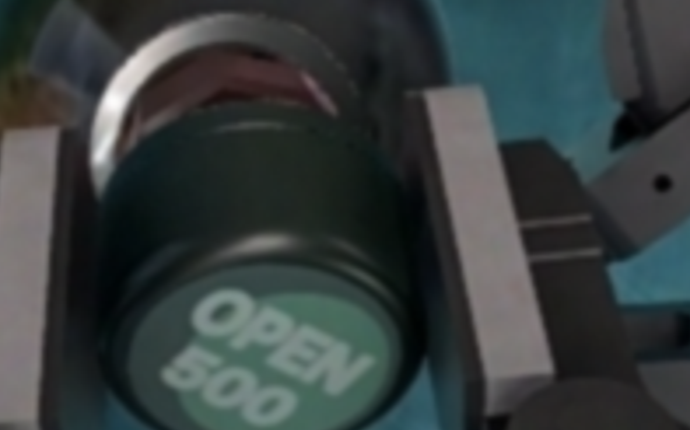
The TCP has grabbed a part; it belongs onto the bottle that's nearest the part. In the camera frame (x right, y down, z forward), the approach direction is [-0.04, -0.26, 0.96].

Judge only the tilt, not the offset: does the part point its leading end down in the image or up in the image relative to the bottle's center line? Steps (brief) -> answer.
Leading end at [252, 220]
10 mm back along its center line: [257, 292]
If it were straight, that would be at [260, 247]
The difference has a component of 48.5 px down in the image
At about 10.53 px/mm, that's 48.5 / 10.53 = 4.6 mm
Its tail end leans asin(4.6 / 10) = 27° that way, so its leading end points up in the image
So: Up
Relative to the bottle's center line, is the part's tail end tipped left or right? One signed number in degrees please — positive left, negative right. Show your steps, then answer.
Leading end at [252, 220]
10 mm back along its center line: [257, 292]
If it were straight, that would be at [260, 247]
The difference has a component of 1.6 px left
At about 10.95 px/mm, that's 1.6 / 10.95 = 0.1 mm
Its tail end leans asin(0.1 / 10) = 1° that way, so its leading end points right
So: 1
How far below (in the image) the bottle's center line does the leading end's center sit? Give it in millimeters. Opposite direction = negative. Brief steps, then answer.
Leading end at [252, 220], bottle at [241, 192]
Gap along the axis ≈ 10.2 mm
Pushed straight on, it lands at [244, 194]
Its miss has a component of 2.2 px down in the image
Scale that way ≈ 9.54 px/mm
Offset = 2.2 / 9.54 = 0.2 mm
So: 0.2
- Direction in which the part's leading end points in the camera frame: [-0.02, -0.68, 0.74]
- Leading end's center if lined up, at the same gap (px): [248, 217]
